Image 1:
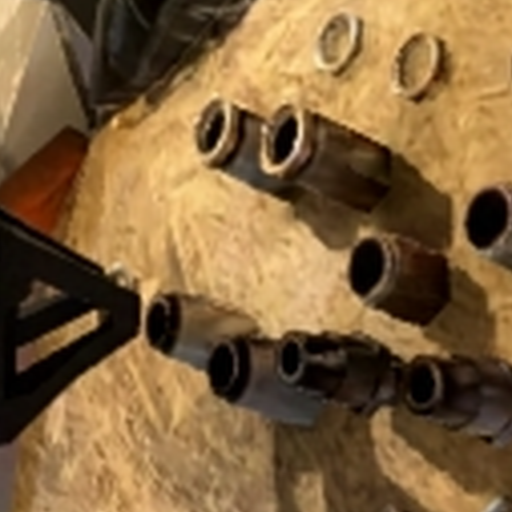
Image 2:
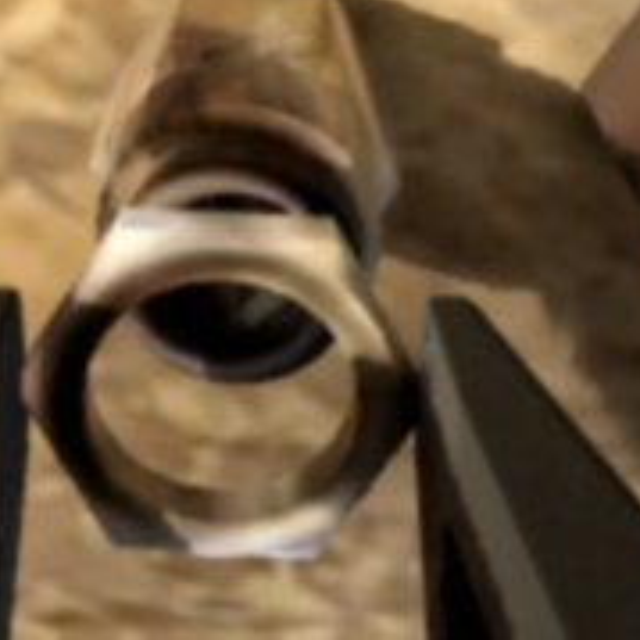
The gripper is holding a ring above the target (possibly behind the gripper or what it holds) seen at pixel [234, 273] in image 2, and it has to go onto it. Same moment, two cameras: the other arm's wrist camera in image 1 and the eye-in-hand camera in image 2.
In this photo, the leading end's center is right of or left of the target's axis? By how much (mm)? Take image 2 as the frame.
0.3 mm left
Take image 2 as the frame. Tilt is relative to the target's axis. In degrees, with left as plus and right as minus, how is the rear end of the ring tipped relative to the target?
-2.1°
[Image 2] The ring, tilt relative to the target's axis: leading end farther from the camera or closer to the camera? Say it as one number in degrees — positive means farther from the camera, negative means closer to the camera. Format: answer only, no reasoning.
0.5
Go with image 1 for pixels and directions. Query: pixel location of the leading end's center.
(121, 304)
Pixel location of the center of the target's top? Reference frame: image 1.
(157, 320)
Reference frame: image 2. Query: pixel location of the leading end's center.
(221, 373)
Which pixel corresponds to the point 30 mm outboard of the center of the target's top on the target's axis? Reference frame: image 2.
(214, 492)
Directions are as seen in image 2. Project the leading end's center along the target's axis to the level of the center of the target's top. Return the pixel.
(232, 252)
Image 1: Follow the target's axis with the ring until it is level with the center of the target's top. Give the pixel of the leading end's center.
(158, 315)
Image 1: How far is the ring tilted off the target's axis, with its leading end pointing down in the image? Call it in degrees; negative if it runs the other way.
-0.1
